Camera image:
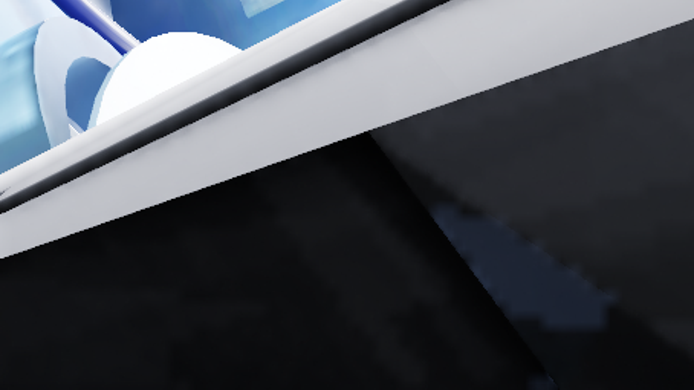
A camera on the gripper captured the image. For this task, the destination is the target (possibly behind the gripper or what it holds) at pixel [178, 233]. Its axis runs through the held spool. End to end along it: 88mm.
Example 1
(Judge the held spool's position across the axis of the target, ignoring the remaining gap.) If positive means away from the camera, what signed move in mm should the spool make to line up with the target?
+21.1 mm
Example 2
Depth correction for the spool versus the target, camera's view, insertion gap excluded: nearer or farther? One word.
farther
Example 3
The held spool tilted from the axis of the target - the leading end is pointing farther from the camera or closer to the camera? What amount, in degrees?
24° farther
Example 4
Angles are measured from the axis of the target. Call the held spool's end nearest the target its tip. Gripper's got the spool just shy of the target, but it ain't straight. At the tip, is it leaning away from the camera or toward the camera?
Away
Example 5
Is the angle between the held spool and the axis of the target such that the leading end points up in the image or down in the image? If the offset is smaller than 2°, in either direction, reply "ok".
Up
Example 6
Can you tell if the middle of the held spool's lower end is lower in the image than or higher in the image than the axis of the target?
Lower
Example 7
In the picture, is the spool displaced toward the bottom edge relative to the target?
Yes
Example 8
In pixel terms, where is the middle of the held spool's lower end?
(245, 222)
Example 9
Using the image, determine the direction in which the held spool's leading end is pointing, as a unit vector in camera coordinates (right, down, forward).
[-0.83, 0.34, 0.44]
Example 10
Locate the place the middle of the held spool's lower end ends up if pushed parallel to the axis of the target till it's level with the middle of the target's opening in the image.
(150, 268)
